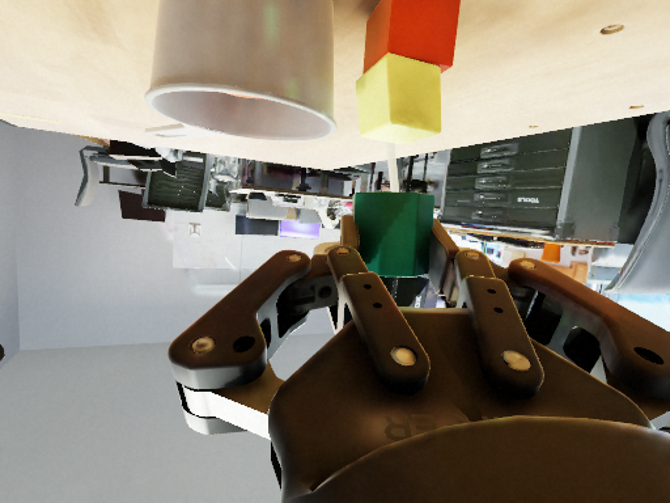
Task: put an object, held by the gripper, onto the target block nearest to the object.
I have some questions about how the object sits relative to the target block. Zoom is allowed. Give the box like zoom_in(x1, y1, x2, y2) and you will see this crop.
zoom_in(260, 30, 510, 280)
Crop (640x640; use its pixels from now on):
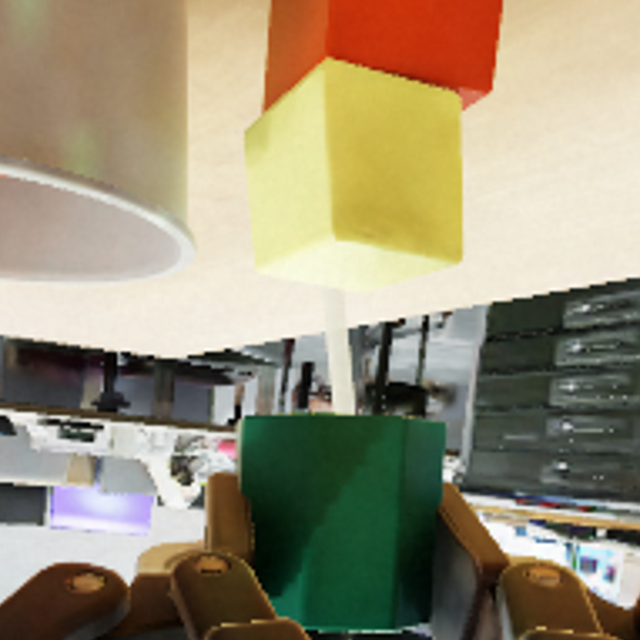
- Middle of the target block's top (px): (352, 271)
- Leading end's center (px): (337, 420)
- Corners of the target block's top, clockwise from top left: (252, 275), (332, 240), (466, 266), (367, 295)
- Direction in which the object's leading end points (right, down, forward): [0.03, -0.99, -0.10]
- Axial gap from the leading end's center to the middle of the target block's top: 30 mm
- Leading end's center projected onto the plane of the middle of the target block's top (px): (354, 261)
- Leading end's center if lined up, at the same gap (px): (336, 423)

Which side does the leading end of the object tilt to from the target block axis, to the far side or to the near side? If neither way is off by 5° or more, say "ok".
ok

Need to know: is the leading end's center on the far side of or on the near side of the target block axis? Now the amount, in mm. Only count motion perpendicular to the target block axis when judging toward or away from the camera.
Unclear from this view: probably between 16 mm to the near side and 3 mm to the near side. A closer look or another angle would help.

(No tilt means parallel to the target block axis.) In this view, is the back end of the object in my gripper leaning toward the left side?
No

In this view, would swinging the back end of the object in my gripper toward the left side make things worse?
No
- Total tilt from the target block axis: 3.3°
